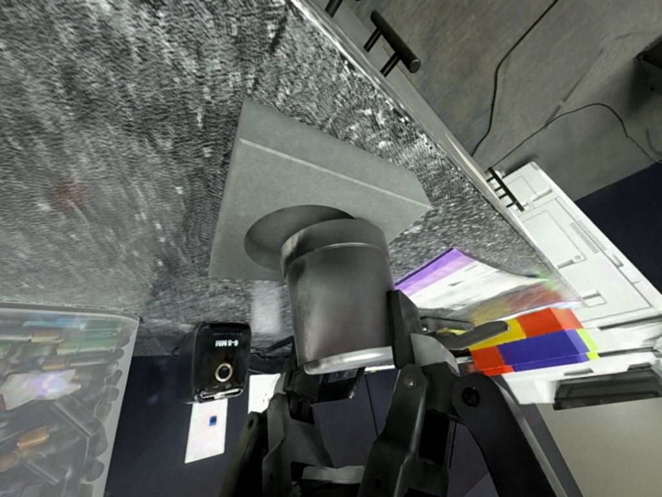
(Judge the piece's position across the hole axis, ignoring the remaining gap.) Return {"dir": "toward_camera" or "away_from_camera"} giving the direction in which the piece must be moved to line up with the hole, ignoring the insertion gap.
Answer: {"dir": "toward_camera"}
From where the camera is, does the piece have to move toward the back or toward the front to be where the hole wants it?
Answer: front
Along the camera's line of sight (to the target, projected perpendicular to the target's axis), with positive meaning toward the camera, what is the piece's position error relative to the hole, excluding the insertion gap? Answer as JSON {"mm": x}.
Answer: {"mm": -8}
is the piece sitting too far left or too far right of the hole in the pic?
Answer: too far right
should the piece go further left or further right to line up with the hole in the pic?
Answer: further left
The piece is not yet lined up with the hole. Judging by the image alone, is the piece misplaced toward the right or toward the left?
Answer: Toward the right
